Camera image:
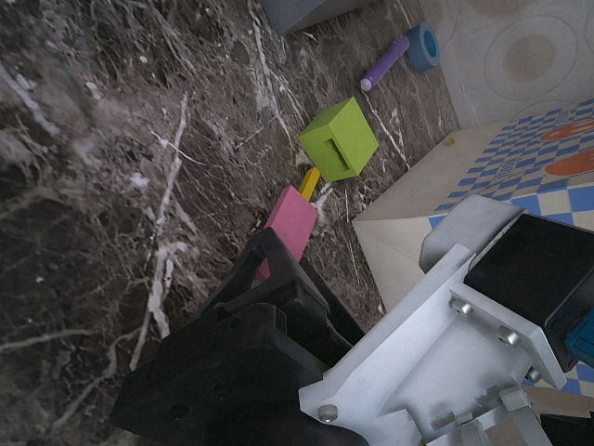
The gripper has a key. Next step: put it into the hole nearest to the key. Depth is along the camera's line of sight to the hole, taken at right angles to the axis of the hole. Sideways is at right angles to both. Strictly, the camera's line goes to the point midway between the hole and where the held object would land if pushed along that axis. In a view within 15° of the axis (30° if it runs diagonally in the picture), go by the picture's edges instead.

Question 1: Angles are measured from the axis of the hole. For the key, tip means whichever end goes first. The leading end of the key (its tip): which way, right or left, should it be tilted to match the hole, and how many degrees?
Right, 11°

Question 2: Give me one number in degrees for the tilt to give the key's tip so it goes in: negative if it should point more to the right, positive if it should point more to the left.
-11°

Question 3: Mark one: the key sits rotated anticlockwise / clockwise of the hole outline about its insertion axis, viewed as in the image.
anticlockwise

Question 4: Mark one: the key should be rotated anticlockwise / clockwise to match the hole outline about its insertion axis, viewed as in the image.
clockwise

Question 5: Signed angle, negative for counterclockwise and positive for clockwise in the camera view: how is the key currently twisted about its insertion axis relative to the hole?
-6°

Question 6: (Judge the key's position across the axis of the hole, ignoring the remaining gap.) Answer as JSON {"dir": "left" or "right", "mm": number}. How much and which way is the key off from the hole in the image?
{"dir": "left", "mm": 6.0}

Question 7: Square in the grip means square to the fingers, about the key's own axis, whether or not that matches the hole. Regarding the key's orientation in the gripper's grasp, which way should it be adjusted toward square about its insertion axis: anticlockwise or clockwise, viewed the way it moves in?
Clockwise

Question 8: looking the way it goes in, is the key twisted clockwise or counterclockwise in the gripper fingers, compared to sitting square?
counterclockwise

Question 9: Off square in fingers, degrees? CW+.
-6°
